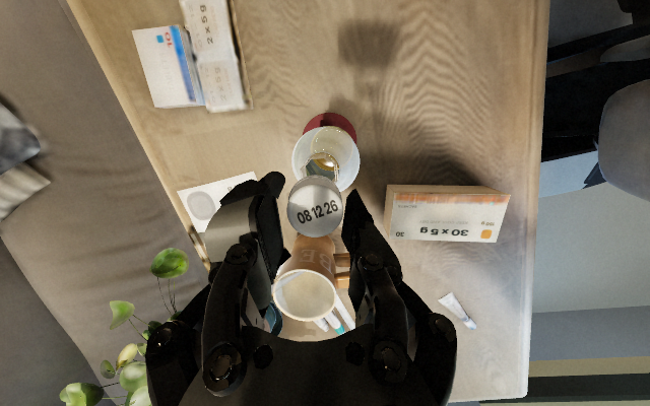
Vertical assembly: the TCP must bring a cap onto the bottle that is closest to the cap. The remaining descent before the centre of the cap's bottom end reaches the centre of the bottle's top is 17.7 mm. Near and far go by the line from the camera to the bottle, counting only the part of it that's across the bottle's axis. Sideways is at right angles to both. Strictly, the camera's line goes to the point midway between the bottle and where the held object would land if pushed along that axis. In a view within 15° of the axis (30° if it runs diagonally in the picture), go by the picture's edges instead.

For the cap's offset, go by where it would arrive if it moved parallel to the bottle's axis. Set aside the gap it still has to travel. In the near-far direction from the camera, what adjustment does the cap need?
Move it nearer the camera.
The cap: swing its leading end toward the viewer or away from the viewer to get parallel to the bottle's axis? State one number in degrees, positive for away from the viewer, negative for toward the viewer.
-3.2
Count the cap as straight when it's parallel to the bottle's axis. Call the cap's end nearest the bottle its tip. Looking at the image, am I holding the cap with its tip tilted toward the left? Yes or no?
Yes
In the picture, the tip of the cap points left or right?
left
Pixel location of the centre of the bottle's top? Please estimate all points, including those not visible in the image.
[318, 175]
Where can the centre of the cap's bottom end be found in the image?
[315, 200]
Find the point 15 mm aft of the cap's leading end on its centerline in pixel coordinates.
[315, 208]
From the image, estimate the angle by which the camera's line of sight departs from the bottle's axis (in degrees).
13.6°
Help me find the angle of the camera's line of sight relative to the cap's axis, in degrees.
18.2°
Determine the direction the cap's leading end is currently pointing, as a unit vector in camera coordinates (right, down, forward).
[-0.04, -0.32, 0.94]
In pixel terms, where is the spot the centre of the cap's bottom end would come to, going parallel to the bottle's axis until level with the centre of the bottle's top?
[318, 192]
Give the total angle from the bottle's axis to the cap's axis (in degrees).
6.8°
